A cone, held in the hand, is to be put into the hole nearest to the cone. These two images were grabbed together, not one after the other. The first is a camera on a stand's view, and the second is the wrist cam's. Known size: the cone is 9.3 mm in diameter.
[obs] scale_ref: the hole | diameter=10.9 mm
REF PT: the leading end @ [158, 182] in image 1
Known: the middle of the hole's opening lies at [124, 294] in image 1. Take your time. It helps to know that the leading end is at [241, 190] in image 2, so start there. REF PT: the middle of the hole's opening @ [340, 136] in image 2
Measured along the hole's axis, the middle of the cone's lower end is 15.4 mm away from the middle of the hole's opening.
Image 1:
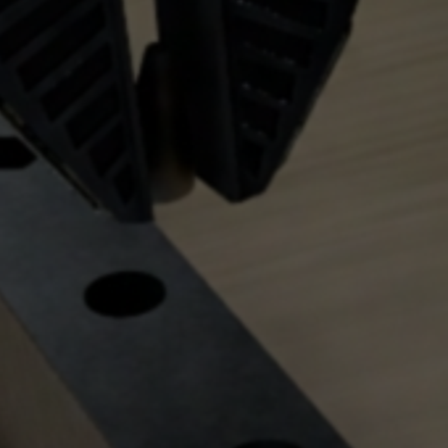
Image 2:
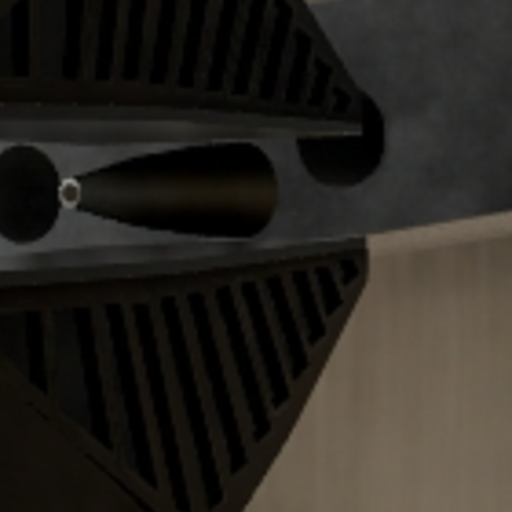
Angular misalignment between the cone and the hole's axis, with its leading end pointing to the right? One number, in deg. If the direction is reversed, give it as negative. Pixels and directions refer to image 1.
-1.9

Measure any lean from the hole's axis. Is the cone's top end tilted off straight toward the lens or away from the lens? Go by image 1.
Toward the lens, 4.5 degrees.

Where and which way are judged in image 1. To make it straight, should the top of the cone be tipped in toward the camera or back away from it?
It should be tipped 4.5 degrees back away from the camera.

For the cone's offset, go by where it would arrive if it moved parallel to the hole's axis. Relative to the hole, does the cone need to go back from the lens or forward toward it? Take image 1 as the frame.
Forward toward the lens, 2 mm.

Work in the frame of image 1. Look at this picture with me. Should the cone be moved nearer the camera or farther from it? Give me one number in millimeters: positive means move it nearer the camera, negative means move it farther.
+2 mm

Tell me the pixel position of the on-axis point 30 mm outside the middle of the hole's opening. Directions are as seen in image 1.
[109, 91]

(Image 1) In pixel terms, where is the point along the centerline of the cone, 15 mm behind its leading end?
[156, 82]

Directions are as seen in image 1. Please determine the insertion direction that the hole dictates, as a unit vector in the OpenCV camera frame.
[0.15, 0.76, 0.63]

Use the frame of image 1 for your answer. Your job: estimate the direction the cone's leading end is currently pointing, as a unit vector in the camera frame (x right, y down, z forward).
[0.12, 0.71, 0.69]

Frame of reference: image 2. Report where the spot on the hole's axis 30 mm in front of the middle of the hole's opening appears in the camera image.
[126, 128]

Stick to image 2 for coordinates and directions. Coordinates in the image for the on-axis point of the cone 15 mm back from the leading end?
[116, 192]

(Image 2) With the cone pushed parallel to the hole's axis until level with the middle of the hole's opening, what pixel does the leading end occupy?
[343, 190]

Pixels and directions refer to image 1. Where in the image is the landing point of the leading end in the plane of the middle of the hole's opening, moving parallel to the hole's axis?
[165, 283]

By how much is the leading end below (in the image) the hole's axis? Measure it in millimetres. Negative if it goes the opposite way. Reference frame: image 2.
6

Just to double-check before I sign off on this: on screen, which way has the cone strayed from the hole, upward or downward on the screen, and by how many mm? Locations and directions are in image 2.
Downward, 6 mm
